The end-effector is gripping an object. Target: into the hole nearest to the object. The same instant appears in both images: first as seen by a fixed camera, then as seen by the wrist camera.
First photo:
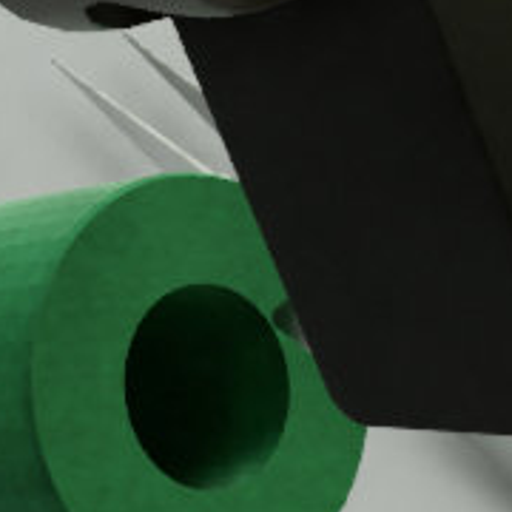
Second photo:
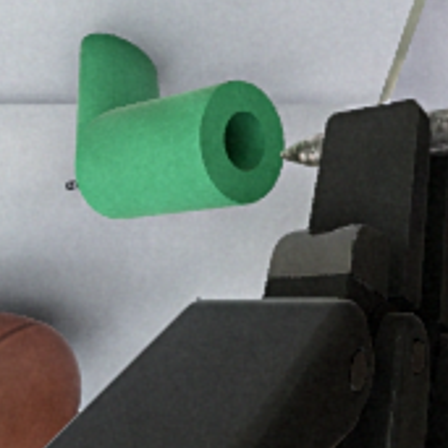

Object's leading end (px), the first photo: (279,316)
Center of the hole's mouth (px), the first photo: (208,387)
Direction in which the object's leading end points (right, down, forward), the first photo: [-0.63, -0.10, 0.77]
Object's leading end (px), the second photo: (281,155)
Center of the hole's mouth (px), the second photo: (245,140)
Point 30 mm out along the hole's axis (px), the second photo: (346,122)
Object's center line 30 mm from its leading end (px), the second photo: (399,138)
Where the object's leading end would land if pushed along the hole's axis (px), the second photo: (242,162)
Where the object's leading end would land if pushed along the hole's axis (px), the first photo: (167,328)

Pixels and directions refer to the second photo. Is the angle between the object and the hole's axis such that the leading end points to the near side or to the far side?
Near side

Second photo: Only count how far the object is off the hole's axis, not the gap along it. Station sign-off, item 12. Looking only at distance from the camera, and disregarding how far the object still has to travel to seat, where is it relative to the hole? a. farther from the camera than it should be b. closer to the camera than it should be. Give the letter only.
b

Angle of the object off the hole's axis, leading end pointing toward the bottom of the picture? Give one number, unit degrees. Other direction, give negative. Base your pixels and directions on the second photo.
-1
